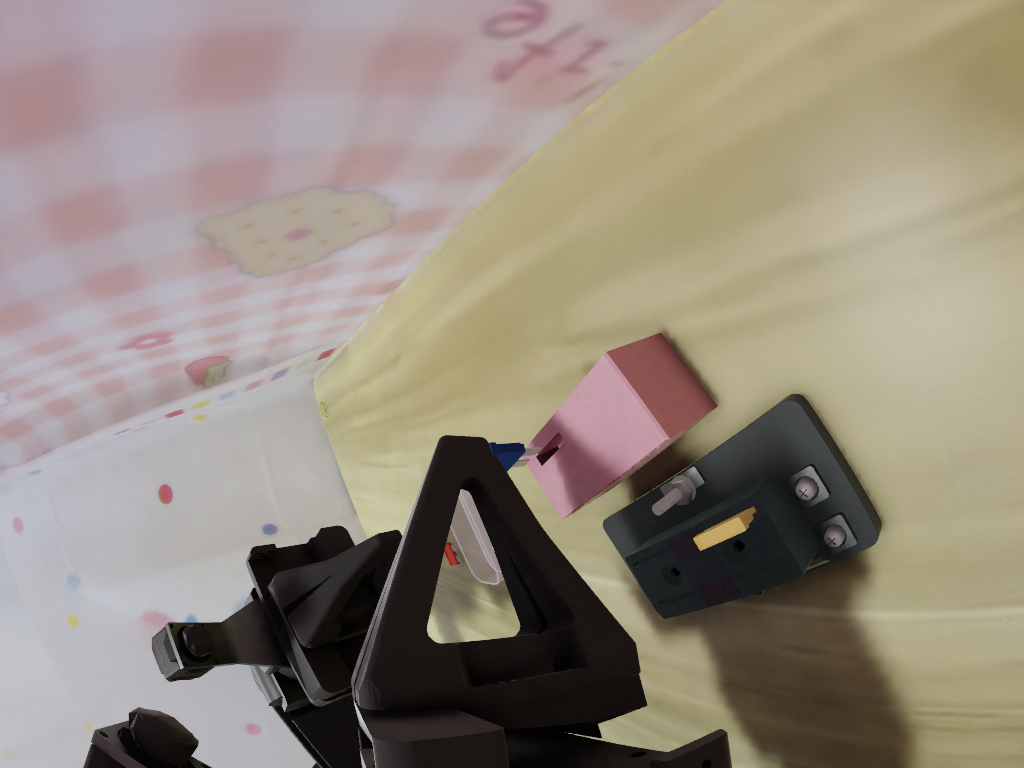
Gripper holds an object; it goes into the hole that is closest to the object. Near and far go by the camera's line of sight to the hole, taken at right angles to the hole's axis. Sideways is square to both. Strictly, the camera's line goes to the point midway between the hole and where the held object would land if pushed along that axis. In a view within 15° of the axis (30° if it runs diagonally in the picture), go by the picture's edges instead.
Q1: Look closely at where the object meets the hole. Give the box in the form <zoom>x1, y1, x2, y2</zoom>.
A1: <zoom>480, 390, 590, 500</zoom>
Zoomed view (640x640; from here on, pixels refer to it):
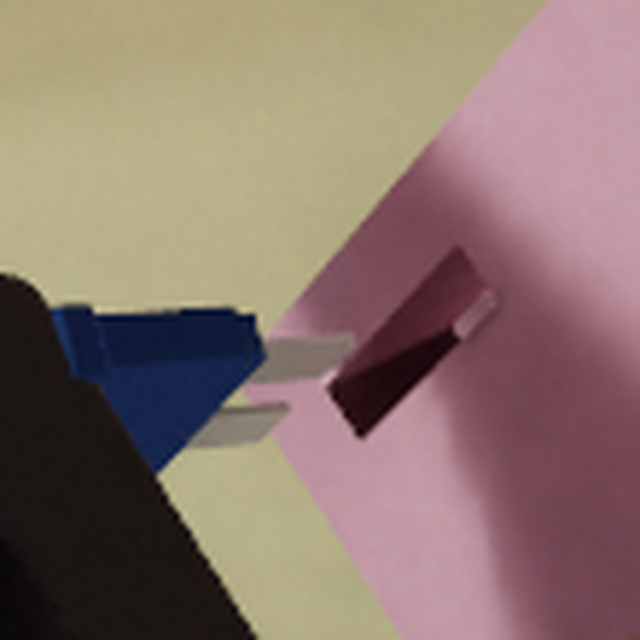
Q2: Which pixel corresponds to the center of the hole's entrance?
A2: [407, 347]
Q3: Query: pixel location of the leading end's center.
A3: [305, 390]
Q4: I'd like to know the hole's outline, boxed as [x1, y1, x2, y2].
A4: [324, 241, 498, 443]
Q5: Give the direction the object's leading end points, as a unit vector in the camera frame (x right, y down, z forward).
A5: [0.90, 0.00, 0.44]
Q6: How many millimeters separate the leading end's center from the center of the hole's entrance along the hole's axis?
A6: 8.1 mm
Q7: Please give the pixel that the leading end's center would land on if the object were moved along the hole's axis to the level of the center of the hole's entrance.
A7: [409, 339]
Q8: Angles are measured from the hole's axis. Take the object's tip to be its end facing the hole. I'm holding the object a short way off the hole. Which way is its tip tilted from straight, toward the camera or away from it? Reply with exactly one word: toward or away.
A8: toward
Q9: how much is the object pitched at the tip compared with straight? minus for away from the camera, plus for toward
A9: +4°
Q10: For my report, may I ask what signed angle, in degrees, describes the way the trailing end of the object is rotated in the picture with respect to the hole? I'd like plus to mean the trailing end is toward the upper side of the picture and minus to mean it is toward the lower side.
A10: +18°
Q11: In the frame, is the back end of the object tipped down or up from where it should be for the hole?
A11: up
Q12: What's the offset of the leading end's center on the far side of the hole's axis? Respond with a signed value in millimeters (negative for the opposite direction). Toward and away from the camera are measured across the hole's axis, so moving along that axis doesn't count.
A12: -0.5
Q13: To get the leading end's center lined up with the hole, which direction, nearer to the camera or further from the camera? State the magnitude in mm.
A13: 0.5 mm further
